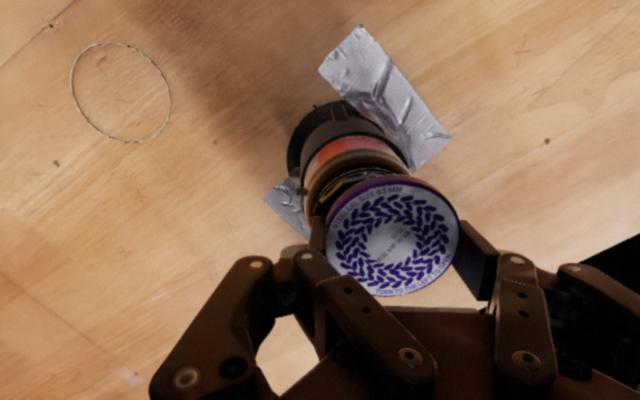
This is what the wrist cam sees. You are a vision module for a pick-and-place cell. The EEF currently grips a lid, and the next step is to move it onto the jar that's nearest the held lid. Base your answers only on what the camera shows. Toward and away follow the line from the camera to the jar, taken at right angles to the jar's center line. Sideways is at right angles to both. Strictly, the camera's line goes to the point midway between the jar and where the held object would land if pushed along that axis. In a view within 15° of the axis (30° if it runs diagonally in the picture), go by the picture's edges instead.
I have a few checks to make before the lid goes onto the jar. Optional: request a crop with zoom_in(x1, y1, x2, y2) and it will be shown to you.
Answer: zoom_in(310, 80, 580, 350)
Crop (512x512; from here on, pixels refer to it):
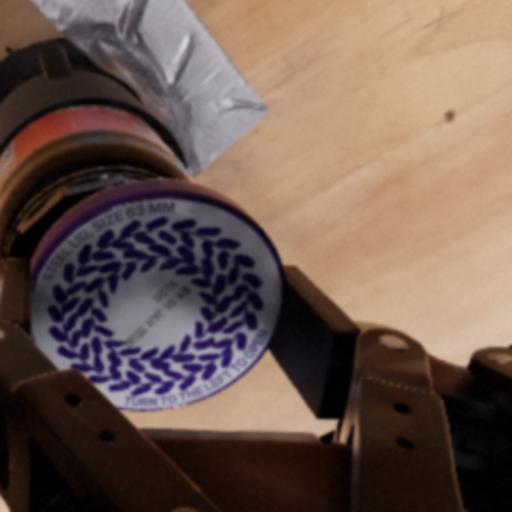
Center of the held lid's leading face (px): x=147, y=292
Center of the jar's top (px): x=113, y=285
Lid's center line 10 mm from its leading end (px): x=155, y=313
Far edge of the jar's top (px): x=147, y=367
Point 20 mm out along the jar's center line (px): x=127, y=324
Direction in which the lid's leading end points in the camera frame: [0.01, -0.44, 0.90]
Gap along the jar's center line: 5.3 mm
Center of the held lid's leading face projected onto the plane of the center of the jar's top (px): x=143, y=282
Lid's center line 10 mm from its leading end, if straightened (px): x=156, y=311
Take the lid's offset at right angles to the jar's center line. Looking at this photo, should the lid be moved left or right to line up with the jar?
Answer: It should be moved left.
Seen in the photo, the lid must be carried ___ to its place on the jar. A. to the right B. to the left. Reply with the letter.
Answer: B
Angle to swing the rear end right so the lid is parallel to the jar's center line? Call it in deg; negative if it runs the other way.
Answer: 3
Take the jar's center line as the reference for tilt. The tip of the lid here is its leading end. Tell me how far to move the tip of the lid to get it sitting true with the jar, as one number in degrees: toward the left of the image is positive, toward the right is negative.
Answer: 3°
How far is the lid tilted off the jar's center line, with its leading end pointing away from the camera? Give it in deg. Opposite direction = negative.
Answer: -2
